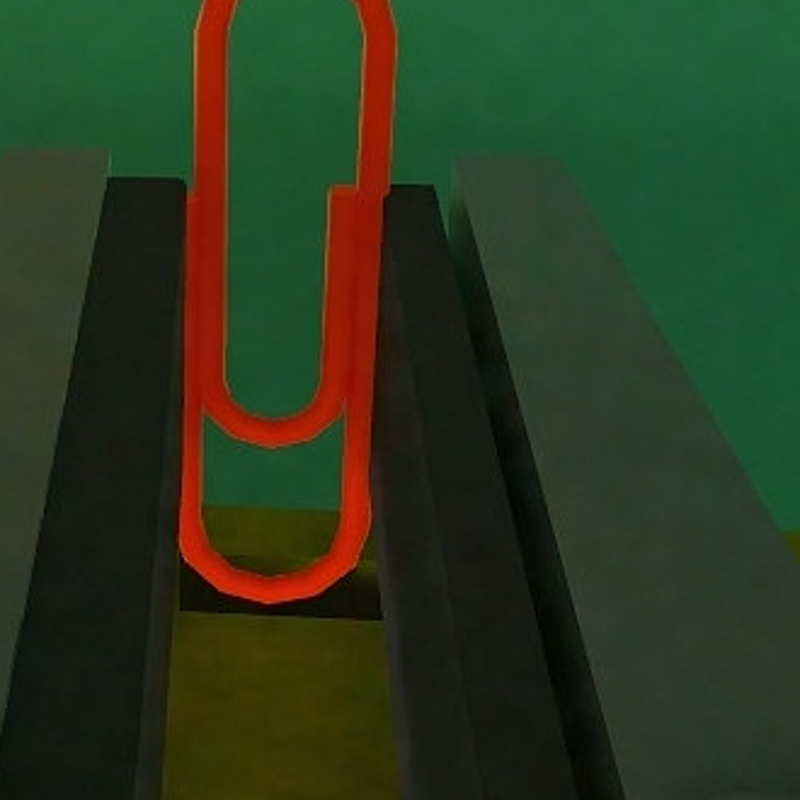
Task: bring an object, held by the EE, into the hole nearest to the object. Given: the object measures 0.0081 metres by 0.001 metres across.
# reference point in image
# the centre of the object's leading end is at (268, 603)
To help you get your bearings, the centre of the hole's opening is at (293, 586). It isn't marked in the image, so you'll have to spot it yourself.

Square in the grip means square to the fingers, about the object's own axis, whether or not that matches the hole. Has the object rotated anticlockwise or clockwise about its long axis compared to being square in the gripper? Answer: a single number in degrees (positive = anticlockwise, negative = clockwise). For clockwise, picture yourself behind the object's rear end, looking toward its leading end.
-1.0

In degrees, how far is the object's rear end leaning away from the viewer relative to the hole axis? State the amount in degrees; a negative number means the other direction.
11.5

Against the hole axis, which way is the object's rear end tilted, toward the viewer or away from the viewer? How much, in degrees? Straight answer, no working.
Away, 11.5°

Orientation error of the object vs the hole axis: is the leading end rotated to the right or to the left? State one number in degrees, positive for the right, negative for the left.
1.3

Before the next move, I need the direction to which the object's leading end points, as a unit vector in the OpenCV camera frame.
[0.00, 0.92, 0.40]

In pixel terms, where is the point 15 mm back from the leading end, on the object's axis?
(277, 265)

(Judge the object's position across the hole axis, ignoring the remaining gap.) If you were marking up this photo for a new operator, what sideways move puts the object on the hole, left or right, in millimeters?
Right, 1.0 mm

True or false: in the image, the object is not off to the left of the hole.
False

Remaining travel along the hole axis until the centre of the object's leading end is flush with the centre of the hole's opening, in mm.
2.8 mm

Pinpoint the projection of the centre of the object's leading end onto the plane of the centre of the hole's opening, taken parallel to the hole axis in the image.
(266, 651)

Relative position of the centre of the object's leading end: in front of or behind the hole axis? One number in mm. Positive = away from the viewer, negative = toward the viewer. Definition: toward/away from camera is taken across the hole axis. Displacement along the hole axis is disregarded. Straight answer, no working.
-4.0

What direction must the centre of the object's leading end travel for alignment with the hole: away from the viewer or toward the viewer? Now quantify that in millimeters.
Away, 4.0 mm
